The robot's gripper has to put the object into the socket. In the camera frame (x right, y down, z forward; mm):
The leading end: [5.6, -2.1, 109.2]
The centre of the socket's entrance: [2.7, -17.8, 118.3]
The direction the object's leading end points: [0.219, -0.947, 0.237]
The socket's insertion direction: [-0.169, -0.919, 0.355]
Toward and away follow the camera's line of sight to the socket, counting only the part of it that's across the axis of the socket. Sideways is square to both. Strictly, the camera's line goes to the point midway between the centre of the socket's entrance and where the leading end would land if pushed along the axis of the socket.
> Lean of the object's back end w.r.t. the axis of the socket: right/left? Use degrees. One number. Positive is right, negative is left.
-23
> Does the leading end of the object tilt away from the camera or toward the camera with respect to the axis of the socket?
Toward
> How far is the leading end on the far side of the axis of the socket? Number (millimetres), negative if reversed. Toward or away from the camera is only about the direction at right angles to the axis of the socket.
-2.8
